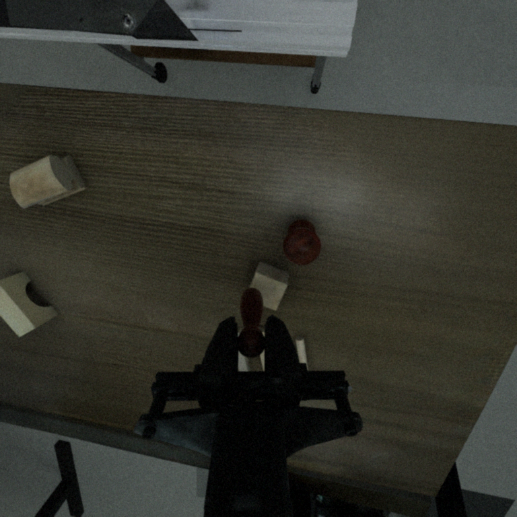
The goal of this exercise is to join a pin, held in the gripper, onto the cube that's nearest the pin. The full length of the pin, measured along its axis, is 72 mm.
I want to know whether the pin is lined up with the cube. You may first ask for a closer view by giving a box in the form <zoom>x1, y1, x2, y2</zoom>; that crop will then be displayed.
<zoom>190, 230, 310, 350</zoom>
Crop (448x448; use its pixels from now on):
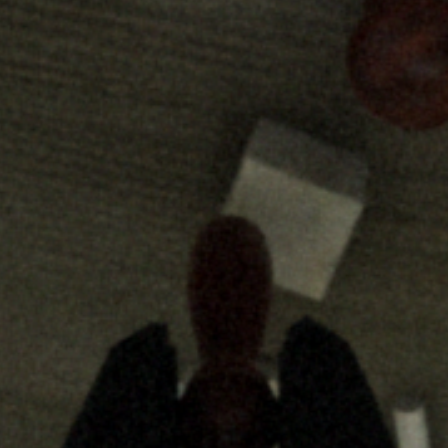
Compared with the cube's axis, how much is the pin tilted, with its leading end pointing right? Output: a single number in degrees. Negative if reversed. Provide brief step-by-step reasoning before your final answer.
Leading end at (230, 247)
50 mm back along its center line: (228, 373)
If it were straight, that would be at (185, 372)
The difference has a component of 41.8 px right
At about 5.48 px/mm, that's 41.8 / 5.48 = 7.6 mm
Its tail end leans asin(7.6 / 50) = 9° that way, so its leading end points left
Final answer: -9
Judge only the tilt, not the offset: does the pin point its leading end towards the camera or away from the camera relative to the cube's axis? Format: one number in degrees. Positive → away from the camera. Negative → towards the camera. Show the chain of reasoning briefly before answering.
Leading end at (230, 247)
50 mm back along its center line: (228, 373)
If it were straight, that would be at (185, 372)
The difference has a component of 9.8 px towards the camera
At about 4.64 px/mm, that's 9.8 / 4.64 = 2.1 mm
Its tail end leans asin(2.1 / 50) = 2° that way, so its leading end points away from the camera
Final answer: 2
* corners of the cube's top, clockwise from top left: (245, 157), (365, 204), (320, 304), (205, 258)
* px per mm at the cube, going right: 4.2
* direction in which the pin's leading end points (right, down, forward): [-0.02, -0.33, 0.94]
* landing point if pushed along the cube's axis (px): (237, 229)
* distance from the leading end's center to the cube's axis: 11.2 mm
